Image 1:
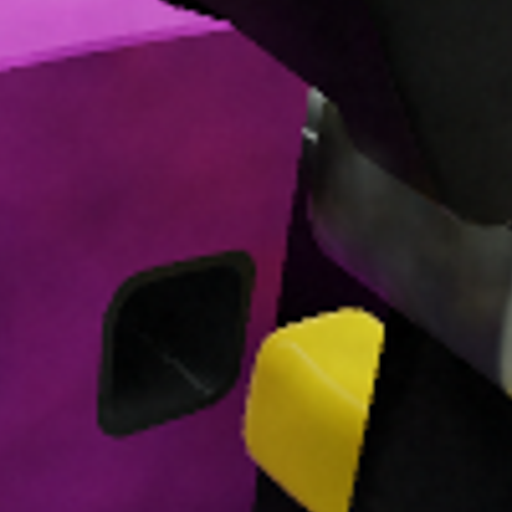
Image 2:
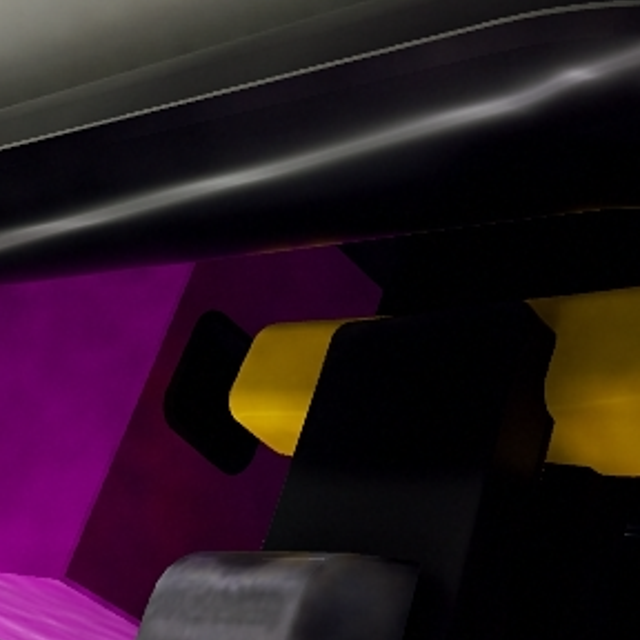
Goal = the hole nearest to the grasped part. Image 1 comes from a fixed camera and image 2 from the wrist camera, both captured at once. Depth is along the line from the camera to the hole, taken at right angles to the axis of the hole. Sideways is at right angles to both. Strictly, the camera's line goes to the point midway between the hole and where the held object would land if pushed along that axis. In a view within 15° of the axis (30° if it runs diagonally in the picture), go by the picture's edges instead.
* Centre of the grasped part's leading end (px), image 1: (286, 366)
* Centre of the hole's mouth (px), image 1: (176, 343)
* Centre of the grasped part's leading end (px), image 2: (260, 392)
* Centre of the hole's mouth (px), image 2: (224, 392)
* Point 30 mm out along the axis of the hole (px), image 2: (440, 386)
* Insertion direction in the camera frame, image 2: [-0.70, 0.06, 0.71]
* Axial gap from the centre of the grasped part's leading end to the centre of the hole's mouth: 9.8 mm
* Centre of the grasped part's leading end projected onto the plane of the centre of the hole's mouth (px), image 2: (196, 394)
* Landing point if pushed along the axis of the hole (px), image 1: (213, 308)

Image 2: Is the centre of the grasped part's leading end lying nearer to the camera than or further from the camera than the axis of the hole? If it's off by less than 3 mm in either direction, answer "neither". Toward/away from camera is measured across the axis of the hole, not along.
Nearer

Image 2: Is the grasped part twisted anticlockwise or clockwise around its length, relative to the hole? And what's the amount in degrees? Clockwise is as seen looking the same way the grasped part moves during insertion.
2 degrees clockwise

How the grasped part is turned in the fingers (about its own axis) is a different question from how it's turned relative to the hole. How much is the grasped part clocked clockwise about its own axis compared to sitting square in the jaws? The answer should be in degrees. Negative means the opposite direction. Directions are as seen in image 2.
2

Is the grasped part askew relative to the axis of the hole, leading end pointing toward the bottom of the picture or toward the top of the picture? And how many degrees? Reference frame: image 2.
0 degrees

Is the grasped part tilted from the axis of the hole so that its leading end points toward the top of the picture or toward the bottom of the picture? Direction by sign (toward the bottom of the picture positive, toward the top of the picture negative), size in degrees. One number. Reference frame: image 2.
0
